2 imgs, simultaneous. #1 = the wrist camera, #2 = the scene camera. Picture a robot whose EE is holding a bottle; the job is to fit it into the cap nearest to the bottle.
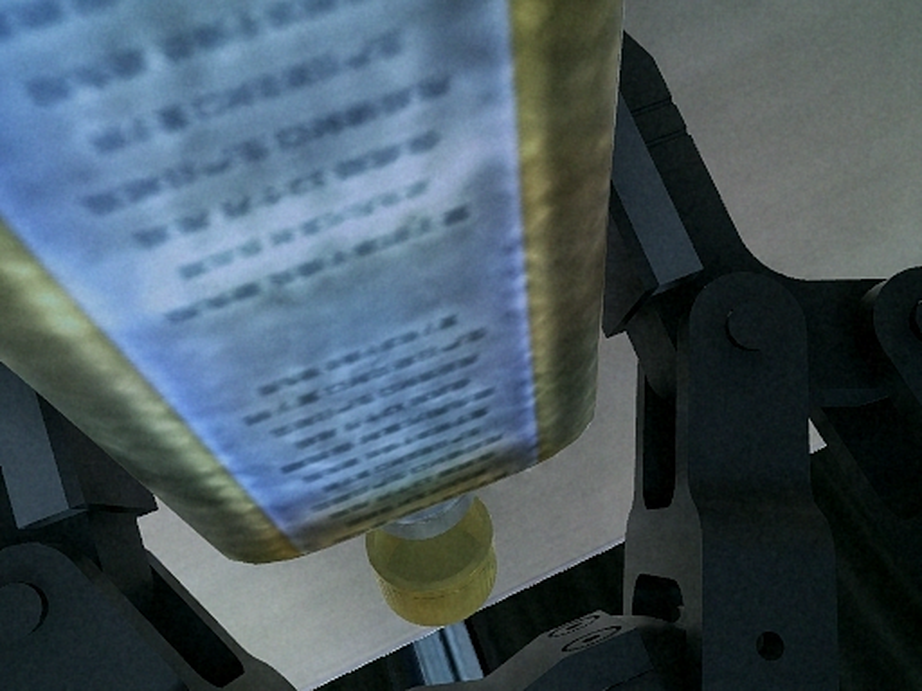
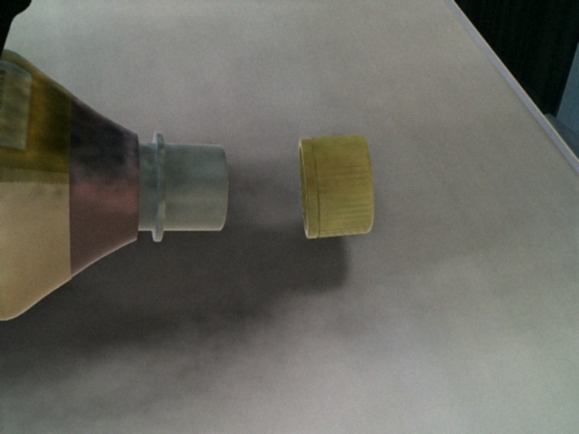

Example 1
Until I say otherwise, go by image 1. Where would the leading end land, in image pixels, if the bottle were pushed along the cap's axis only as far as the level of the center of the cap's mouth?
(432, 542)
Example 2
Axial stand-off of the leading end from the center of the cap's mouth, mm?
24 mm
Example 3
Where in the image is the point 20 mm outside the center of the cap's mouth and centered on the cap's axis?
(417, 484)
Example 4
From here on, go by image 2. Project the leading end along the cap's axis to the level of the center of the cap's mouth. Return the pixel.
(303, 181)
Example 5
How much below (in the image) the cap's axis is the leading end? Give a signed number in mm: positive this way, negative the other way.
-2
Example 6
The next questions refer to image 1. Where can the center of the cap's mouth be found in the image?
(428, 532)
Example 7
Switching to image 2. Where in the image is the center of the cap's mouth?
(303, 188)
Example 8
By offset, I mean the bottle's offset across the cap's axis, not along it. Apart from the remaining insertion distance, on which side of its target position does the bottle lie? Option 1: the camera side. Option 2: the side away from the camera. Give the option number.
1
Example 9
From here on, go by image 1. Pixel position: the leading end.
(418, 482)
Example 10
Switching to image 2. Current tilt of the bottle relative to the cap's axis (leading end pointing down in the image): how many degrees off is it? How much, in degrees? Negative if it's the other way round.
+5
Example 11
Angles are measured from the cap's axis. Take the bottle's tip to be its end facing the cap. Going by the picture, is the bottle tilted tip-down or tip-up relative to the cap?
tip-down
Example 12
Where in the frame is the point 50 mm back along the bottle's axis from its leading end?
(46, 185)
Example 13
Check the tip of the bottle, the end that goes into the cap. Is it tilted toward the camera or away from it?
Away from it
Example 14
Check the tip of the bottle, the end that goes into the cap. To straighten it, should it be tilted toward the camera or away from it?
Toward the camera
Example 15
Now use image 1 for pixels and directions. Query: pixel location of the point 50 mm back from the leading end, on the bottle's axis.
(373, 369)
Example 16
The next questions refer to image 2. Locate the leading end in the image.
(221, 187)
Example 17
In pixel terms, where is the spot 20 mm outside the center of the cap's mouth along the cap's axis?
(236, 193)
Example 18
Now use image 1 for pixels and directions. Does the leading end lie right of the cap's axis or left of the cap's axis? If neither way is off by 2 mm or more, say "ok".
ok
